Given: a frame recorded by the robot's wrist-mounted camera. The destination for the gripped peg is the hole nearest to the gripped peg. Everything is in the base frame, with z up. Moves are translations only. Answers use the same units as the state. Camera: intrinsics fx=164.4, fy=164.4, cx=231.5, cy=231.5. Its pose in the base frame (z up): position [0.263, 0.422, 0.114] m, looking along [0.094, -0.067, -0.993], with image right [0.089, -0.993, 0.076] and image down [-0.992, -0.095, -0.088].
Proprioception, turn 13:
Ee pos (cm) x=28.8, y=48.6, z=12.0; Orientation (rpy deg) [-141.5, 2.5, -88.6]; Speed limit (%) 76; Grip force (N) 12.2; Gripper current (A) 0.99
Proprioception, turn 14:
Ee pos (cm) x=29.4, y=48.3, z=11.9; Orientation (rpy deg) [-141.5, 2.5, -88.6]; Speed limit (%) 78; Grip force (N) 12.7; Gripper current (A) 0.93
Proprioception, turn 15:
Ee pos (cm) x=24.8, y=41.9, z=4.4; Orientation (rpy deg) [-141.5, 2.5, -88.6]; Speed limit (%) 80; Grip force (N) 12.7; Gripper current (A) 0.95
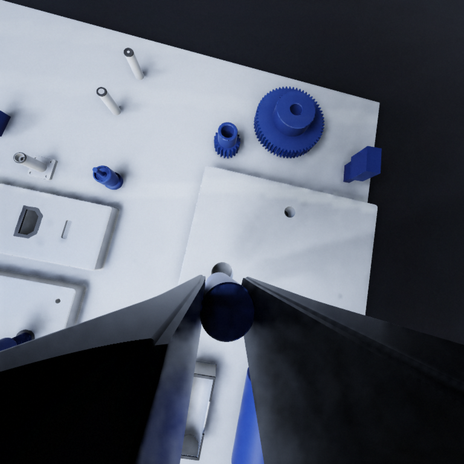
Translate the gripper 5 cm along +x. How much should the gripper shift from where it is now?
x=5.0, y=0.0, z=0.0
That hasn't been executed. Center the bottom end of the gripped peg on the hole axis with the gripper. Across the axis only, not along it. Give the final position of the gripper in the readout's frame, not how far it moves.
x=25.1, y=41.7, z=4.4
